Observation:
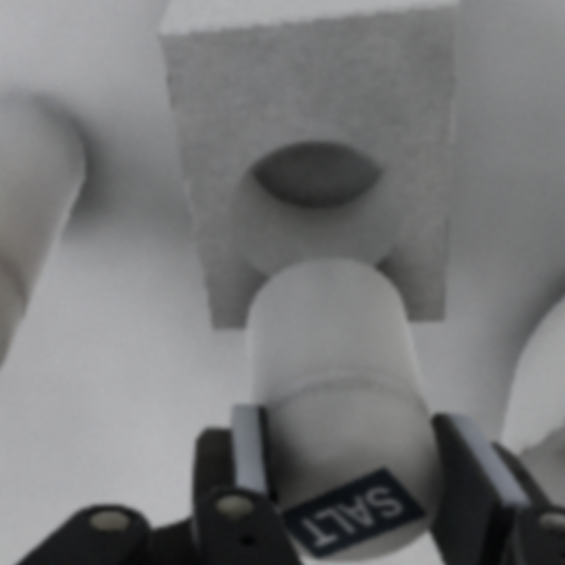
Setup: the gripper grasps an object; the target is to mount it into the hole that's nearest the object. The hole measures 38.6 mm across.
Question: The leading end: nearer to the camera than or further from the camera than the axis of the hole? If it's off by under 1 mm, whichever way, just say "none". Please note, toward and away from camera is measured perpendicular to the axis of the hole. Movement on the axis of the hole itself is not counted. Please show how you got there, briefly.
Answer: Leading end at [324, 317], hole at [314, 219]
Gap along the axis ≈ 6.2 mm
Pushed straight in, it lands at [324, 301]
Its miss has a component of 81.7 px further from the camera
Scale that way ≈ 3.52 px/mm
Offset = 81.7 / 3.52 = 23.2 mm
Answer: Further
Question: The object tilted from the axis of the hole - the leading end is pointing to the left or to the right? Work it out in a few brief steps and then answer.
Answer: Leading end at [324, 317]
50 mm back along its center line: [343, 474]
If it were straight, that would be at [320, 475]
The difference has a component of 23.1 px to the right
At about 5.15 px/mm, that's 23.1 / 5.15 = 4.5 mm
Its tail end leans asin(4.5 / 50) = 5° that way, so its leading end points to the left
Answer: Left
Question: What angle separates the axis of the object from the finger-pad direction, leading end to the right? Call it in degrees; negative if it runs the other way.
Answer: 0
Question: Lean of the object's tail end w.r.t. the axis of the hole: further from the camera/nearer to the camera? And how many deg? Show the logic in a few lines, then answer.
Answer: If it were straight, the object would be seen about 38° from end-on
It's seen about 38° from end-on
Its tail end leans 38 - 38 = 0°
Answer: 0°
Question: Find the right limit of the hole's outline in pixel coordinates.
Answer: [400, 220]
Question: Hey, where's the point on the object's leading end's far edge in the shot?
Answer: [322, 373]
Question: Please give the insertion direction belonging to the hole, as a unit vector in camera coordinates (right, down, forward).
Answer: [0.11, -0.67, 0.73]
